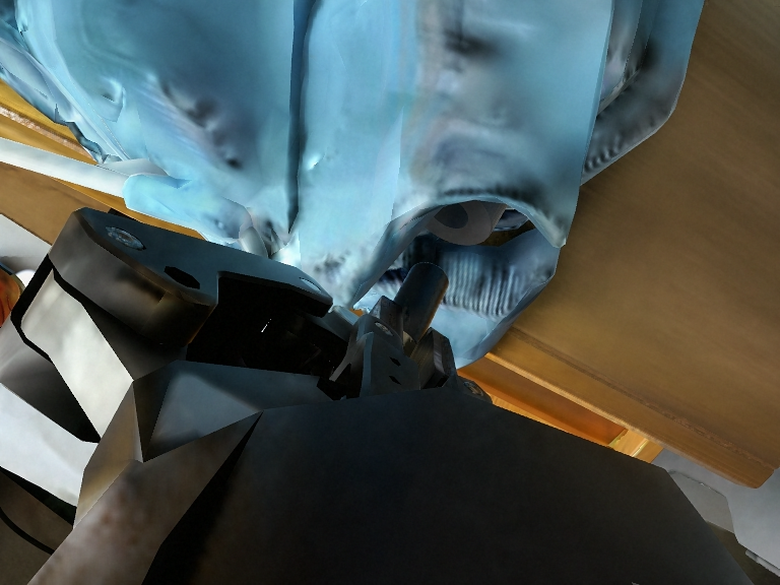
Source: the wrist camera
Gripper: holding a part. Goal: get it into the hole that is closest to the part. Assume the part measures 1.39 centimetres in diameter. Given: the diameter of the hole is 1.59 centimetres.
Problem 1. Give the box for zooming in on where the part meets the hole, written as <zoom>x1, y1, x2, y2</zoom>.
<zoom>350, 140, 580, 370</zoom>
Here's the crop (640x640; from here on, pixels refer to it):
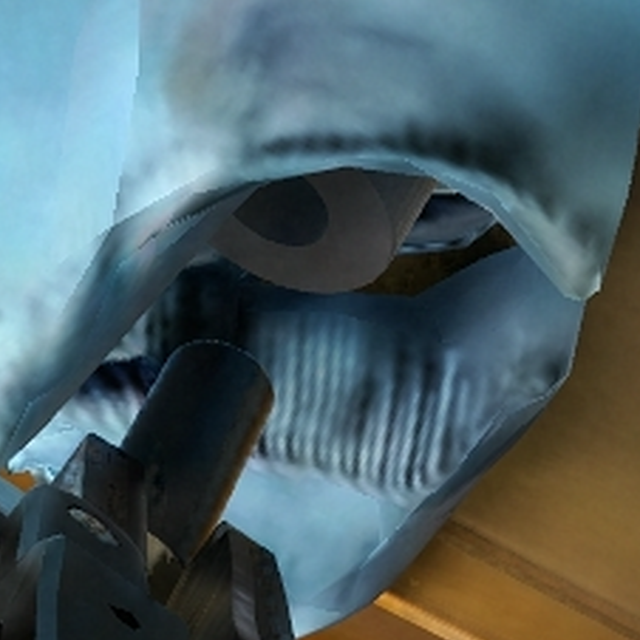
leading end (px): x=221, y=382
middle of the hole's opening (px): x=272, y=201
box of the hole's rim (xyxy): [217, 154, 328, 246]
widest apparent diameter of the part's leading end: 116 px
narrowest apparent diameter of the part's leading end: 82 px
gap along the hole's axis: 28 mm
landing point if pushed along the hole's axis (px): x=324, y=219

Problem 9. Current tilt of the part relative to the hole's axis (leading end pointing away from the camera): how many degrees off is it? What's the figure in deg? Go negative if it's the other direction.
15.0

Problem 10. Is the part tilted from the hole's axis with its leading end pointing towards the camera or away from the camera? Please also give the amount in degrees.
away, 15.0°

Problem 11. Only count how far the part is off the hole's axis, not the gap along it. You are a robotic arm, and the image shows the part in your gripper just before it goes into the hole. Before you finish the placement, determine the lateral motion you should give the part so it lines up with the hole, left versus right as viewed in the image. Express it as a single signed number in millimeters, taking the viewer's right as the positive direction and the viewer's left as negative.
-7 mm

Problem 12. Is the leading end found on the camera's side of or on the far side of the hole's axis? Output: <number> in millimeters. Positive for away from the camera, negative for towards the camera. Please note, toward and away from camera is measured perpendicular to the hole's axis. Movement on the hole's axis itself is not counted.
-3
